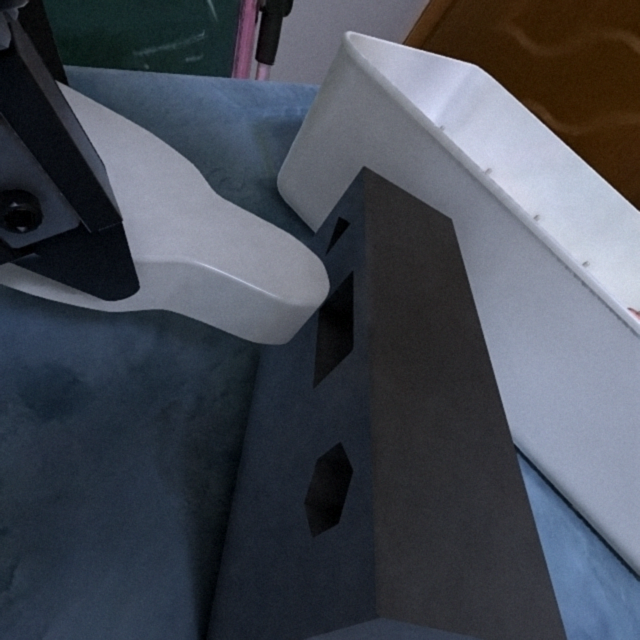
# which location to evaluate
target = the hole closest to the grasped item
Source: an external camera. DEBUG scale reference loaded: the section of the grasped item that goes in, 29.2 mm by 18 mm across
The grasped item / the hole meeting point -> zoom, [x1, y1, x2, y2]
[60, 160, 370, 470]
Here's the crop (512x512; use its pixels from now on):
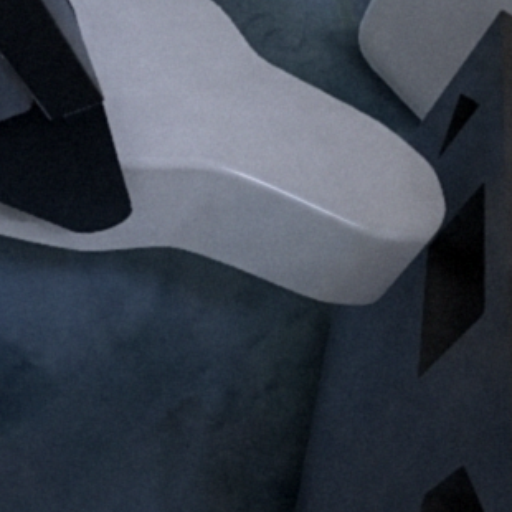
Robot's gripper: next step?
Shift the grasped item 3.2 mm toward the bottom of the picture and 6.1 mm to the near side. Then slide it straight in.
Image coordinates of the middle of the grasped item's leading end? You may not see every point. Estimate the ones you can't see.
(420, 241)
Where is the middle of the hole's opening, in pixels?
(452, 276)
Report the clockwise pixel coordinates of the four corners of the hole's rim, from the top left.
(484, 180), (484, 313), (417, 379), (427, 247)
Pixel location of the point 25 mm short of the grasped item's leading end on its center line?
(290, 177)
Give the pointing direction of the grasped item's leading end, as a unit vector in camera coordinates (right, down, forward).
[0.85, 0.41, 0.34]
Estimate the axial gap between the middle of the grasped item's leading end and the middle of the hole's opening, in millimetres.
5.8
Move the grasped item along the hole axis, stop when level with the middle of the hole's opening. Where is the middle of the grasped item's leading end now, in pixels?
(448, 254)
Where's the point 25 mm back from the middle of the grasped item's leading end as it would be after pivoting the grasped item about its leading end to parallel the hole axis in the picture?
(289, 180)
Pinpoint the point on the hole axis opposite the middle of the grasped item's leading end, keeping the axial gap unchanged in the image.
(423, 262)
